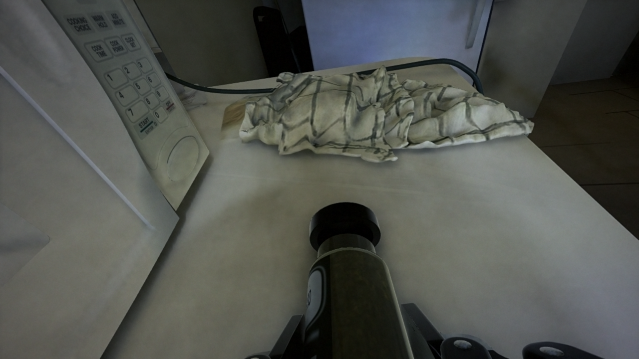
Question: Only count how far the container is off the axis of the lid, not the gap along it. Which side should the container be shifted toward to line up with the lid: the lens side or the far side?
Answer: the lens side
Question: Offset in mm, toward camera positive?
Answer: -3.1 mm
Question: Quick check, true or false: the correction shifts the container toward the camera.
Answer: True
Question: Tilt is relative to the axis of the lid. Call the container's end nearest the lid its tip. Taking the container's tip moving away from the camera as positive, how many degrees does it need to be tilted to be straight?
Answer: -9°
